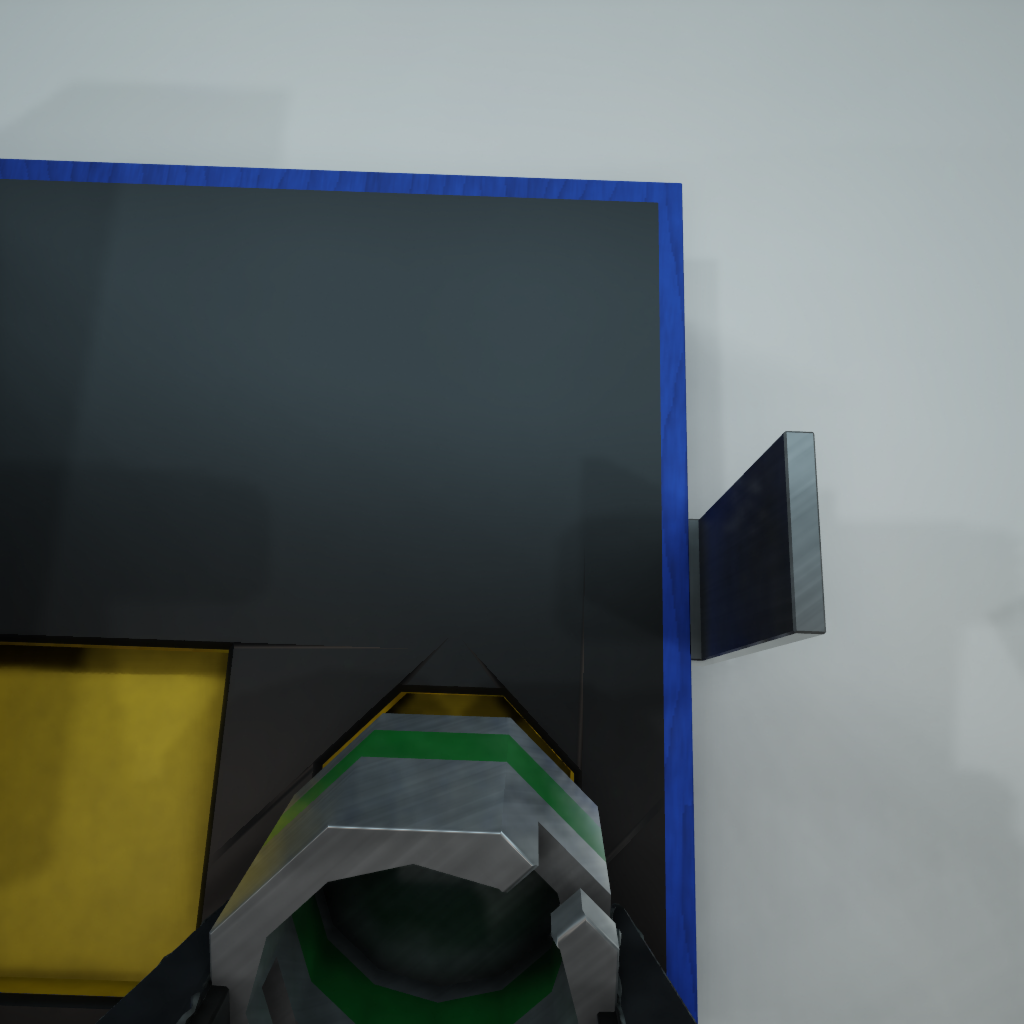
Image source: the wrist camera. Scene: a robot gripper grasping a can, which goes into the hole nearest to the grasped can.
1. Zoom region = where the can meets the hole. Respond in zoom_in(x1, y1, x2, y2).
zoom_in(160, 504, 680, 1024)
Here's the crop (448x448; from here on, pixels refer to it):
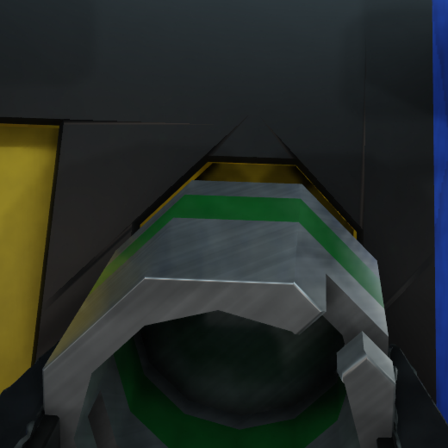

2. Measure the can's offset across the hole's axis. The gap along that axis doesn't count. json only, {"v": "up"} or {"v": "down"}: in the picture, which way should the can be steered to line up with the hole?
{"v": "up"}

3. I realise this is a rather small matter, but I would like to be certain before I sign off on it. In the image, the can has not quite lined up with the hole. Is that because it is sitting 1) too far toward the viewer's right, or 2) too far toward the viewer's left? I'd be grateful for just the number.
1

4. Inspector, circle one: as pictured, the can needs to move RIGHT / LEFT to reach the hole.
Left

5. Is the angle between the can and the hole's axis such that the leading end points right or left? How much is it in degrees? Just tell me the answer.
2.2 degrees right

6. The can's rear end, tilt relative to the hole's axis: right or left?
left

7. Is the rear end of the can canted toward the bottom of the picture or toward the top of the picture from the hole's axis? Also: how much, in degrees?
21.8 degrees down

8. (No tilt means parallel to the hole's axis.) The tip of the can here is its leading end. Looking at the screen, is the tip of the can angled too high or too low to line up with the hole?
Too high

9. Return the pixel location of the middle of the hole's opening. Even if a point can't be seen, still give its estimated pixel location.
[244, 277]

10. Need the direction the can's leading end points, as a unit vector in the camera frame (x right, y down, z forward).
[0.03, -0.13, 0.99]

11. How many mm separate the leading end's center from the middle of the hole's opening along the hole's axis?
Hard to tell from nearly end-on: roughly 23 to 39 mm. A side view would help.

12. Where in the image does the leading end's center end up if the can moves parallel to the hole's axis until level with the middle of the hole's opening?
[254, 284]

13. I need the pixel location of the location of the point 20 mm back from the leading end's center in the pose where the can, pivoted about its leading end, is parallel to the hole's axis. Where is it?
[234, 330]
